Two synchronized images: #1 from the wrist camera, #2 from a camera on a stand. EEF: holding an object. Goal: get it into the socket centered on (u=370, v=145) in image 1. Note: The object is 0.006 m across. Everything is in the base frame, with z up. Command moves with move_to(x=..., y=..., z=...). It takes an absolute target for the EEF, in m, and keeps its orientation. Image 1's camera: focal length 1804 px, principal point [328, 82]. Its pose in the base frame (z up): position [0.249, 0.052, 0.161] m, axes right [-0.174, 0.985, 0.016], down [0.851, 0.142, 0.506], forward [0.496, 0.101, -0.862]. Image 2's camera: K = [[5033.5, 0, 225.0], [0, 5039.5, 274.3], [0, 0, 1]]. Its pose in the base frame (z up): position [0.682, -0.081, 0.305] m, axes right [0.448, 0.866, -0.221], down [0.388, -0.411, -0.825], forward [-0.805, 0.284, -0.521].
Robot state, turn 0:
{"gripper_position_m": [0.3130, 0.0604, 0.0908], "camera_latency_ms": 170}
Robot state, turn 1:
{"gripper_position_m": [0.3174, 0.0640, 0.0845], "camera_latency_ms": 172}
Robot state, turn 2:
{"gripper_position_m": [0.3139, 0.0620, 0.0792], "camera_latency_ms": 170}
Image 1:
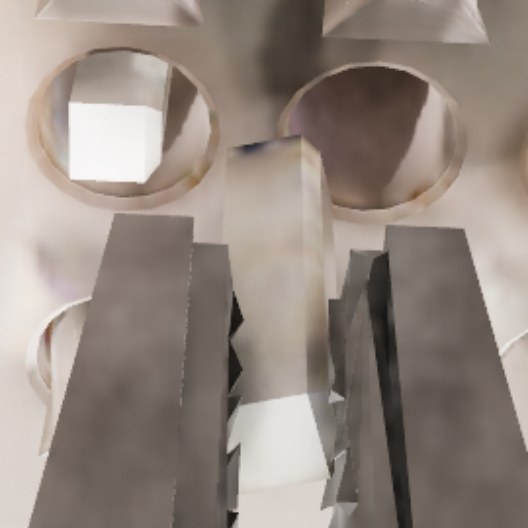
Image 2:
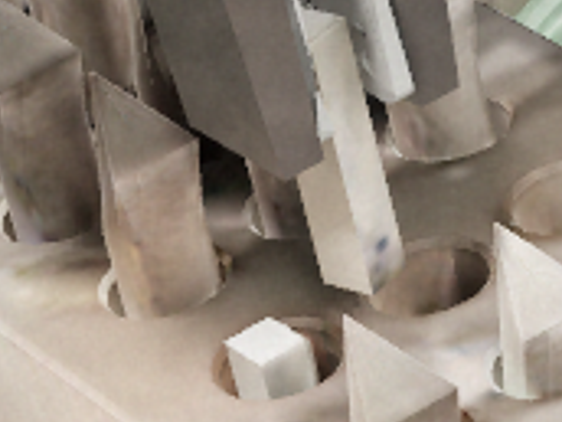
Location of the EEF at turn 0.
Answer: [0.3130, 0.0604, 0.0908]
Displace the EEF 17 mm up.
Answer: move_to(x=0.3139, y=0.0620, z=0.0962)
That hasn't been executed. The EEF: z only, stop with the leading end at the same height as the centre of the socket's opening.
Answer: move_to(x=0.3139, y=0.0620, z=0.0753)
